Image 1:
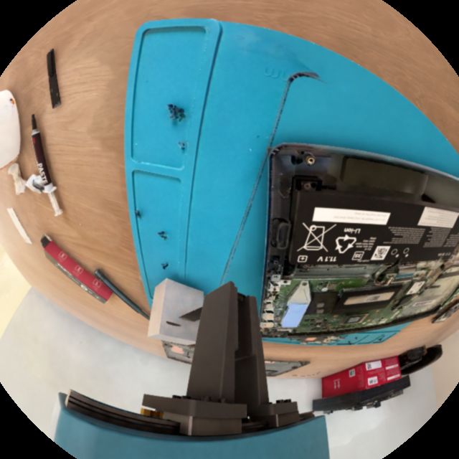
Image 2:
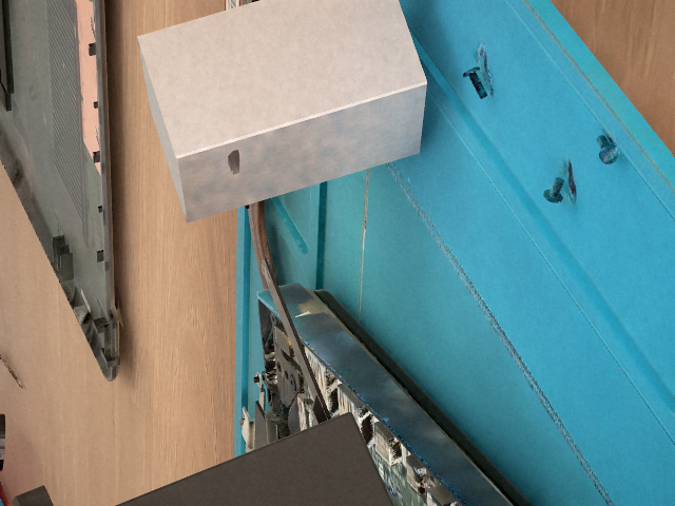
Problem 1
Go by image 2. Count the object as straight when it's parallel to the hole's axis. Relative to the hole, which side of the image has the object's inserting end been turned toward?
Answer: Left

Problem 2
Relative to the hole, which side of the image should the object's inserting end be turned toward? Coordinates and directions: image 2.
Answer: Right

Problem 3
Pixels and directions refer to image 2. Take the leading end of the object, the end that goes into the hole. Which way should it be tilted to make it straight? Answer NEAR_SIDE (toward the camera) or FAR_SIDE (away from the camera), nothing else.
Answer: FAR_SIDE

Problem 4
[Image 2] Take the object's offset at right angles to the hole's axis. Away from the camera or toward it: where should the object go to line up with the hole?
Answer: Away from it

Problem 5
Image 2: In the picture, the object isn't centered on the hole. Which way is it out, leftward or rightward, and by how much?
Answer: Leftward, 1 mm

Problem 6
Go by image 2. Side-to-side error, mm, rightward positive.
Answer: -1 mm
